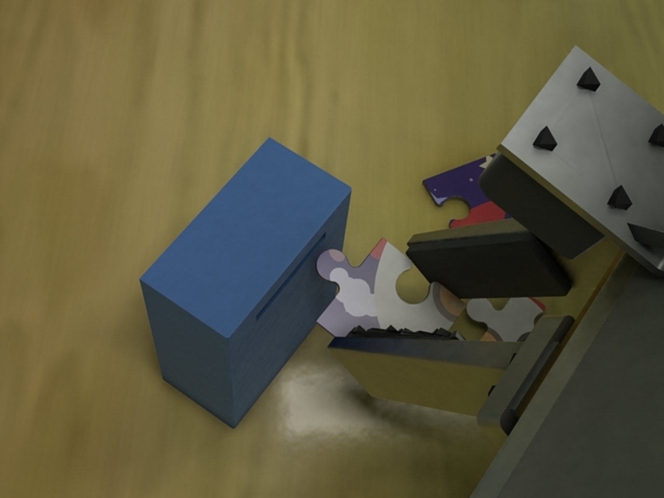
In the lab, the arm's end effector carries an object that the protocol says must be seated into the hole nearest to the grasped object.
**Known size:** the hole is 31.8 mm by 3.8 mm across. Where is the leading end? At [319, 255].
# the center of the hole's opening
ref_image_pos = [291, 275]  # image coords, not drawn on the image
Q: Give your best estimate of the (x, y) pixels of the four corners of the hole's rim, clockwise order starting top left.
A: [326, 231], [325, 238], [256, 322], [256, 316]

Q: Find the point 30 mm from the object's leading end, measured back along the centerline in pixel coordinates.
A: [404, 323]

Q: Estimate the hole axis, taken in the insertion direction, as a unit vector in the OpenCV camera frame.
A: [-0.82, -0.52, 0.23]

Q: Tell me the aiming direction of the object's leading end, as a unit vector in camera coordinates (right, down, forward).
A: [-0.78, -0.62, 0.02]

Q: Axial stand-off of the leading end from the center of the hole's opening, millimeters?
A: 1.3 mm

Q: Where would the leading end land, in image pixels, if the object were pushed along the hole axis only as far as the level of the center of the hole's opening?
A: [315, 253]

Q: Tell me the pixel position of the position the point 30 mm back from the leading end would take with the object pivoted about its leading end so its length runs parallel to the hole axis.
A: [410, 313]

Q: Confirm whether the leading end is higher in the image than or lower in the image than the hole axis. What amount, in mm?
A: higher, 8.7 mm

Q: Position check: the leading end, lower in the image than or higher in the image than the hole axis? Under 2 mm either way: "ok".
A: higher

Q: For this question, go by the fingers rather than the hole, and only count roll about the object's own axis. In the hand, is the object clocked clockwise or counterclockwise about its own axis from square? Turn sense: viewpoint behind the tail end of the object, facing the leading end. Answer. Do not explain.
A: counterclockwise

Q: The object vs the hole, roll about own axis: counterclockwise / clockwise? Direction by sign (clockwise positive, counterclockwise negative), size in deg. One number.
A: -12.7

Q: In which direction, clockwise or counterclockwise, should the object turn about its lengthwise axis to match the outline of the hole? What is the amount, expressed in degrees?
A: clockwise, 12.7 degrees

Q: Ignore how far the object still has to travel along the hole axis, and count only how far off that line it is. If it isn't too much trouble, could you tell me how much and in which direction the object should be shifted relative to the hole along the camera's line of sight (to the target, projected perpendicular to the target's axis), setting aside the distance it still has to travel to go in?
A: 8.2 mm toward the camera

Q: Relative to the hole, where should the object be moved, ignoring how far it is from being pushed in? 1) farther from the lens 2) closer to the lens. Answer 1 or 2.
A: 2

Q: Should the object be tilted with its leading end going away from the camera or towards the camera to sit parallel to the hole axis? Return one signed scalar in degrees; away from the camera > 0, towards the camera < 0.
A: 12.4

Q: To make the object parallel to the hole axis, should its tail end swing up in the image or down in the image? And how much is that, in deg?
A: up, 5.9 degrees

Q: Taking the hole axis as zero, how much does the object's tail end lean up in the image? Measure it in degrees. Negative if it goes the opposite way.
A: -5.9
